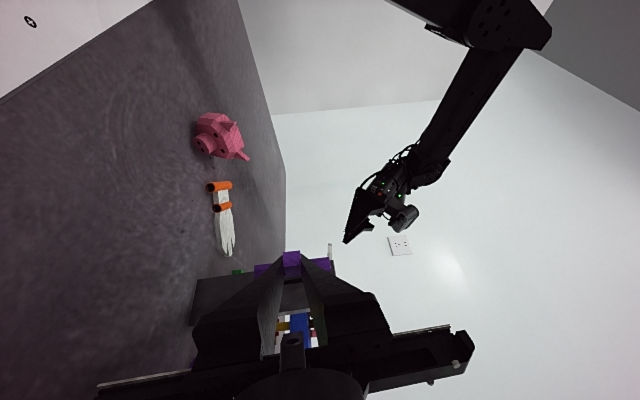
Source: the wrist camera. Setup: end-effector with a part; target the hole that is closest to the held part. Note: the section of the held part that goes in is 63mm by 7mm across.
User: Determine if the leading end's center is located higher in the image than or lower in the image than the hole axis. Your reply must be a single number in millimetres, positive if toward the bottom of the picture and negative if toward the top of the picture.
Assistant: 2

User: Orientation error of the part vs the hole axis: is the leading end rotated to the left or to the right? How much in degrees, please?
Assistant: 7° left

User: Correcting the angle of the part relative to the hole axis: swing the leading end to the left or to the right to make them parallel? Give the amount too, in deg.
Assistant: 7° right
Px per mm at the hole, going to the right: 0.9
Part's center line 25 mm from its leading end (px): [294, 274]
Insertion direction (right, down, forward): [0.05, 0.55, 0.83]
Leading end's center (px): [294, 279]
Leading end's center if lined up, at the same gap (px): [288, 278]
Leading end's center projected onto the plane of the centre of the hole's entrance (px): [295, 281]
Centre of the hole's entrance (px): [289, 279]
